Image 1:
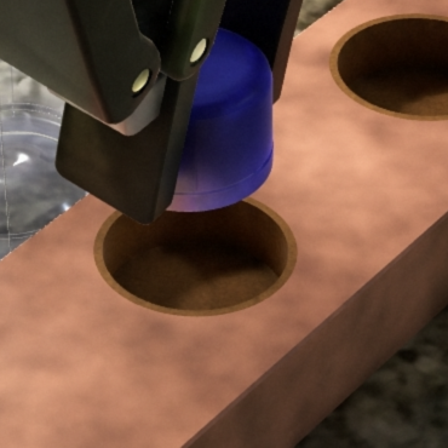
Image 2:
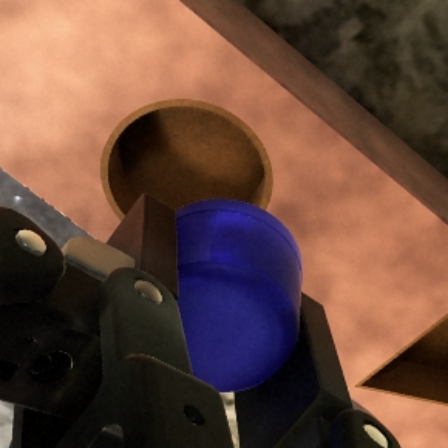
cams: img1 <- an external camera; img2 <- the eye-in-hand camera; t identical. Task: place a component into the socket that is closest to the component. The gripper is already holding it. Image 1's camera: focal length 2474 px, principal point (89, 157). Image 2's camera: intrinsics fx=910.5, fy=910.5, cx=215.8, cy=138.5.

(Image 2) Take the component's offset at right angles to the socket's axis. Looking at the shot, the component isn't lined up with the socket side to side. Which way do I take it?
Left
